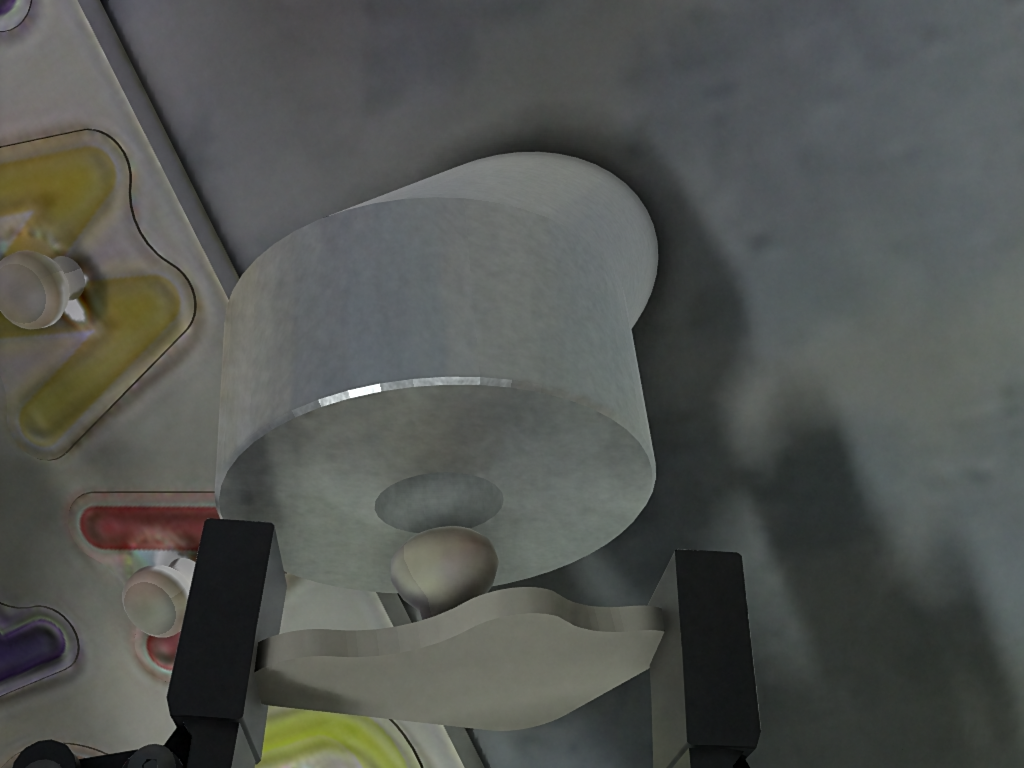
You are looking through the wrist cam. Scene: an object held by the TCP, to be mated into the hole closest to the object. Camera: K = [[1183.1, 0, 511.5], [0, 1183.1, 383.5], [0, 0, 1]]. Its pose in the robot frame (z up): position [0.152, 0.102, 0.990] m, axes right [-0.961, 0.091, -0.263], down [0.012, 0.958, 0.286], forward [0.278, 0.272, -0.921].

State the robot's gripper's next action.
Tilt the object's rear end 5 deg to the left, pivoting on its leading end. Move the object 0.002 m nearer to the camera. Then push it straight in.
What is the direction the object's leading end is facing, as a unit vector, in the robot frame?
[0.32, -0.63, -0.70]
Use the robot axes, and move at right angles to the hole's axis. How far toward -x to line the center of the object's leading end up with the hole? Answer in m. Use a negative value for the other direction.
0.001
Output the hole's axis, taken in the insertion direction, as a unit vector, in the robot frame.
[0.23, -0.65, -0.72]
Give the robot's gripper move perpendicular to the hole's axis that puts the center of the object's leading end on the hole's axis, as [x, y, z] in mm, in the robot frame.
[-0.7, -1.6, 1.2]
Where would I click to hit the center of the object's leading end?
(439, 540)
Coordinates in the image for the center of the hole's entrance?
(439, 504)
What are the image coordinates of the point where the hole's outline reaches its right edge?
(503, 500)
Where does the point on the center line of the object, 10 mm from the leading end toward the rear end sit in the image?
(453, 618)
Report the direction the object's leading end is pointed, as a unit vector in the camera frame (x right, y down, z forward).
[-0.18, -0.80, 0.57]
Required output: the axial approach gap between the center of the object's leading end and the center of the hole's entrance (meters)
0.004 m
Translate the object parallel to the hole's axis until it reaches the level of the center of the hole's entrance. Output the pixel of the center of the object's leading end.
(438, 512)
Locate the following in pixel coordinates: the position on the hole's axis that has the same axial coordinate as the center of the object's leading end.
(441, 531)
